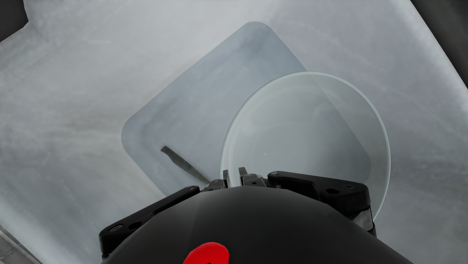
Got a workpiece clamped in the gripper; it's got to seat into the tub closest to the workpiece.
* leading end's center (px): [281, 156]
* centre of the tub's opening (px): [269, 155]
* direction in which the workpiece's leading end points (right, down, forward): [-0.19, -0.01, 0.98]
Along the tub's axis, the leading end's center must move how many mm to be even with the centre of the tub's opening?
Unclear from this far: roughly 0 to 13 mm. A closer look would settle it.
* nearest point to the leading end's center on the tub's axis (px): [270, 155]
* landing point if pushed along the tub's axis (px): [280, 155]
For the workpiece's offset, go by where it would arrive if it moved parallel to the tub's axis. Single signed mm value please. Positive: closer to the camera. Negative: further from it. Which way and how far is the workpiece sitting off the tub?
-16
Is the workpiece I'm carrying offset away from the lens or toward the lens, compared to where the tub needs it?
It's offset away from the lens.
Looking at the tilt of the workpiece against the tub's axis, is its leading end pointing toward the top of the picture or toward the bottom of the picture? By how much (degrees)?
up, 1°
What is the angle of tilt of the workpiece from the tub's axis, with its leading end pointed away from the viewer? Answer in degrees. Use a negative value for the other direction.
-1
